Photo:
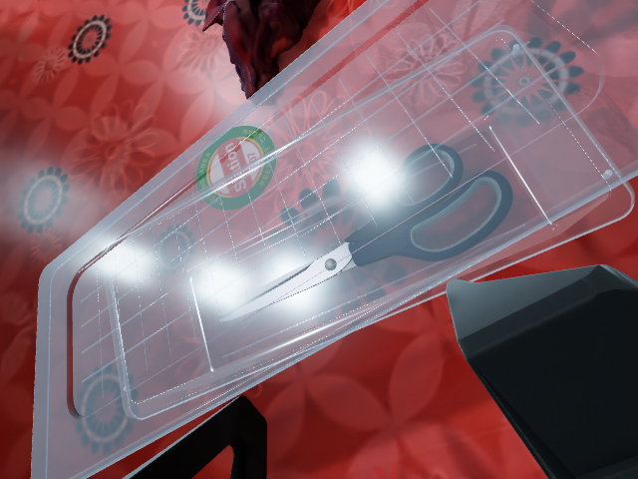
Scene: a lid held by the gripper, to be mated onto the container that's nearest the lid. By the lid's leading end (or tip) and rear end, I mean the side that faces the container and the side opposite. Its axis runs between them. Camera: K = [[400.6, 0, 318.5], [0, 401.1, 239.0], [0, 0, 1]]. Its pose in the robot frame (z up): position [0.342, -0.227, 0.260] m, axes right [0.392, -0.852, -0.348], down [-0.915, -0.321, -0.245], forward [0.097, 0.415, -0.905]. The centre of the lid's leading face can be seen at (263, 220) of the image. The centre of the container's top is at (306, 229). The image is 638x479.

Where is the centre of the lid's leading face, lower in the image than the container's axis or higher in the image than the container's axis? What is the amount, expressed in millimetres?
Lower, 11.3 mm
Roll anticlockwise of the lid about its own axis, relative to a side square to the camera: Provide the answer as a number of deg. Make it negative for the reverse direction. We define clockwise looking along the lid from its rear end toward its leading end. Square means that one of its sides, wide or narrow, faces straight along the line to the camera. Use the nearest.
-31.9
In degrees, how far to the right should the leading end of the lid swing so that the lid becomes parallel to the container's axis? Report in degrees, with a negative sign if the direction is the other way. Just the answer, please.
-9.6
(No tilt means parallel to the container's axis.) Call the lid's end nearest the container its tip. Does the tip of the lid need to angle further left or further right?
Further left
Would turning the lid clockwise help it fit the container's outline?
Yes.
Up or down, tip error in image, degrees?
Down 5.7°
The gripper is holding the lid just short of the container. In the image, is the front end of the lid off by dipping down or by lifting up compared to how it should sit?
down
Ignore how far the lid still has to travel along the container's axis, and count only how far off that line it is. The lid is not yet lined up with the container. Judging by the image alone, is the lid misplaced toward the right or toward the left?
Toward the right
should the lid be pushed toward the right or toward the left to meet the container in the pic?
toward the left
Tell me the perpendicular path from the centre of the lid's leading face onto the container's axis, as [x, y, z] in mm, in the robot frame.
[9.0, 7.5, 0.0]
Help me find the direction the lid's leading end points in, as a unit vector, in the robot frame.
[-0.02, -0.19, -0.98]
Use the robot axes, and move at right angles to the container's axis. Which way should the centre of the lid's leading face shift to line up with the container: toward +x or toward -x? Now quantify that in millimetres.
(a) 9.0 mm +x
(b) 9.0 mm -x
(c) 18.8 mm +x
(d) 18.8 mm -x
a
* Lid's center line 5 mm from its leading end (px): (255, 215)
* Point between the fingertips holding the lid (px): (348, 358)
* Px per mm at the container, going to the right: 1.7
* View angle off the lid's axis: 44.5 deg
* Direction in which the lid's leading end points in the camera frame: [0.50, 0.32, 0.81]
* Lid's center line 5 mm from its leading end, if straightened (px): (257, 216)
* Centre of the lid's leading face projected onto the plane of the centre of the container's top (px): (312, 249)
